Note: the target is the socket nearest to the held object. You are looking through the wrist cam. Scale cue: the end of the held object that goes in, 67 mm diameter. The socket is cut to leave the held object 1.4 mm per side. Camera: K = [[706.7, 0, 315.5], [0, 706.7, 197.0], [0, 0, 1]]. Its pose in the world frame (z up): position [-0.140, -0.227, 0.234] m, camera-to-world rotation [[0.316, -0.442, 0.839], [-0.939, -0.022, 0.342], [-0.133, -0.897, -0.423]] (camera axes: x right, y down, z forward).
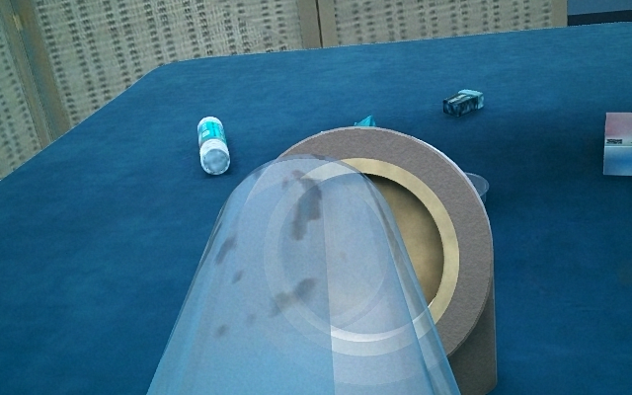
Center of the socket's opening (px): [358, 257]
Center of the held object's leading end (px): [306, 240]
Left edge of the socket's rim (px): [276, 255]
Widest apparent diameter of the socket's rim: 171 px
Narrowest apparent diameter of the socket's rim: 164 px
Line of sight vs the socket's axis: 13°
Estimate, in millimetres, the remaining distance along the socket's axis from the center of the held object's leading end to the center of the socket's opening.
Unclear from nearly end-on: about 15 to 45 mm. A side view would help.
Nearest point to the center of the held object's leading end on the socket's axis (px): [341, 268]
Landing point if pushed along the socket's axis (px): [326, 232]
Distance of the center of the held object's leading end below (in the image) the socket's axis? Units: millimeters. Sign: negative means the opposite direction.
-10
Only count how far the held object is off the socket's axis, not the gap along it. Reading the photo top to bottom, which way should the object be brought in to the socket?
Toward the bottom
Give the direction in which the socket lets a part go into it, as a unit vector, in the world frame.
[0.91, 0.11, -0.40]
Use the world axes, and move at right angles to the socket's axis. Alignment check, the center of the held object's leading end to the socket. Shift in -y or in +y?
-y
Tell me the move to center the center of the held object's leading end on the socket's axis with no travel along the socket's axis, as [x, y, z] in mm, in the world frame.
[-2.7, -13.4, -9.7]
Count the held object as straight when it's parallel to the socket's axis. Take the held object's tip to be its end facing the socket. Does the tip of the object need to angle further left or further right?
Further right
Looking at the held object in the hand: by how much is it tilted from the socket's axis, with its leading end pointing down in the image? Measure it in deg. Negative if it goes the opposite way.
-14
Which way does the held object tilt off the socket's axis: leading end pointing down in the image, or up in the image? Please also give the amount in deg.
Up, 14°
